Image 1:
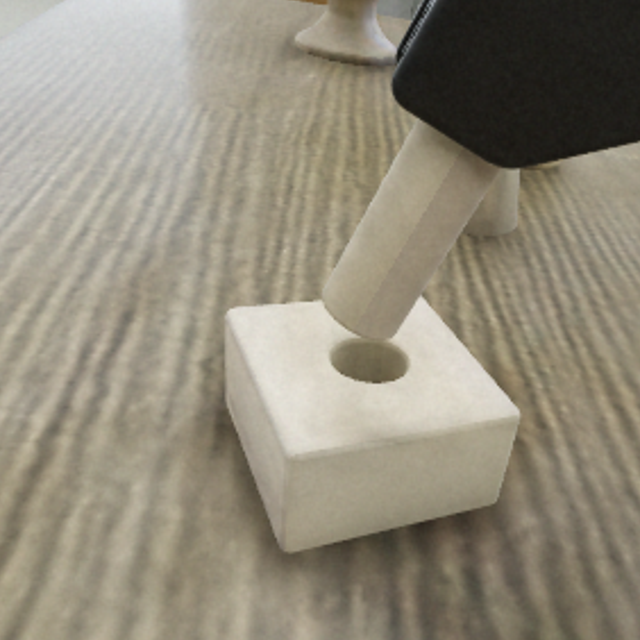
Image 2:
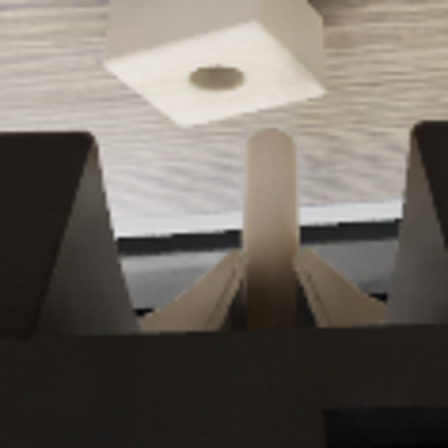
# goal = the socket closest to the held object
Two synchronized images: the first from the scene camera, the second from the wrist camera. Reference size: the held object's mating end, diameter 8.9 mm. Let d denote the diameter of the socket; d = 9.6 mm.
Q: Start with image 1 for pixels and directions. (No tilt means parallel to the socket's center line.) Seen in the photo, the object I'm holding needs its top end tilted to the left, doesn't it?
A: Yes
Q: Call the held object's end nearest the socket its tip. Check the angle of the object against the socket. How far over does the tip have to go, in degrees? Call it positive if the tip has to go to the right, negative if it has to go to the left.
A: +22°
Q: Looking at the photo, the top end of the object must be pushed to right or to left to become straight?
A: left
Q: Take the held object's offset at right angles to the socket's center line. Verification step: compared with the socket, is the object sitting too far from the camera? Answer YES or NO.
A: NO
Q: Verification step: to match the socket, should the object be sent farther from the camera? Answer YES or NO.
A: YES
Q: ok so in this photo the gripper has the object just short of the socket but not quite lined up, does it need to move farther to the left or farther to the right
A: farther to the right
